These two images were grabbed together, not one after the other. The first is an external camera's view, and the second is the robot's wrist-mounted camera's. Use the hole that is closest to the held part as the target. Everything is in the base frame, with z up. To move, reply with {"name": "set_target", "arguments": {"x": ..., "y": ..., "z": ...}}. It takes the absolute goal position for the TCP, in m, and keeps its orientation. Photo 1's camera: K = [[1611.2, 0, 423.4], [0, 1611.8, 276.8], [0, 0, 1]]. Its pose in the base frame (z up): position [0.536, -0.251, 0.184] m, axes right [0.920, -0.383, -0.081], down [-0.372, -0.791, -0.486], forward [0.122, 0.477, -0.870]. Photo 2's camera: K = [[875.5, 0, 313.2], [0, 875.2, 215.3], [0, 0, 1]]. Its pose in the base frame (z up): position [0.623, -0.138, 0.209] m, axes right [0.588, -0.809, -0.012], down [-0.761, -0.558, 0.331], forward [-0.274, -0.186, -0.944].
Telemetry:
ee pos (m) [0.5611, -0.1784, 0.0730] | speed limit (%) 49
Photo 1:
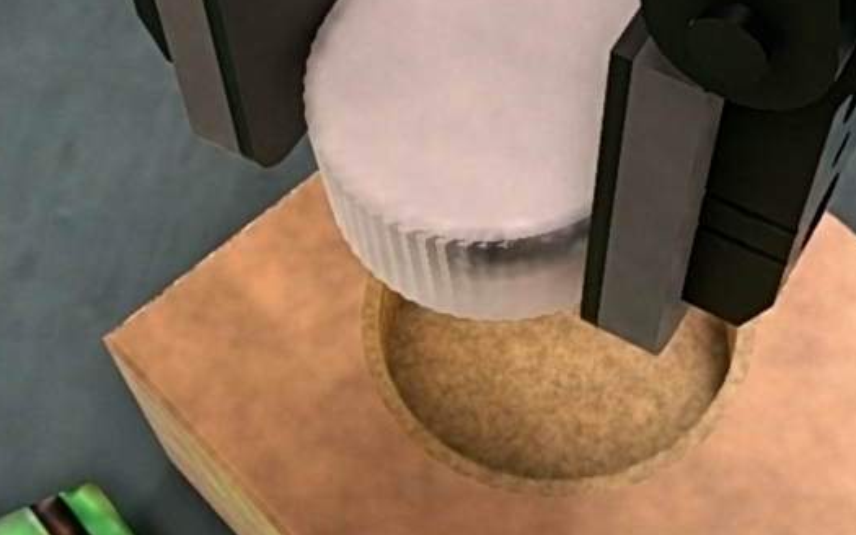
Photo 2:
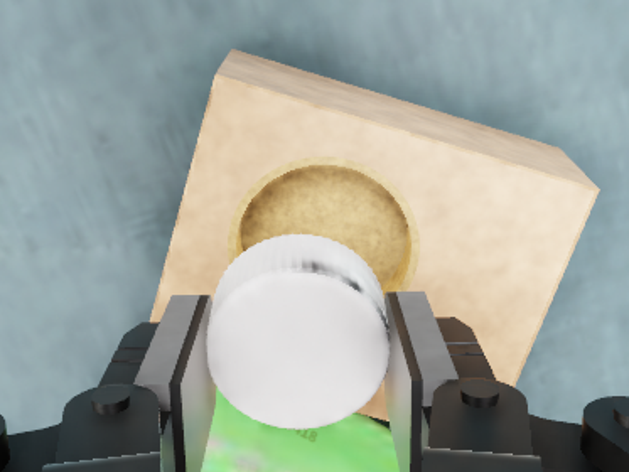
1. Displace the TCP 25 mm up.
{"name": "set_target", "arguments": {"x": 0.5611, "y": -0.1784, "z": 0.0980}}

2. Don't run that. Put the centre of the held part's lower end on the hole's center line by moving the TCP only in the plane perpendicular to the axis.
{"name": "set_target", "arguments": {"x": 0.5650, "y": -0.1812, "z": 0.0730}}

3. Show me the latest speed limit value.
49%
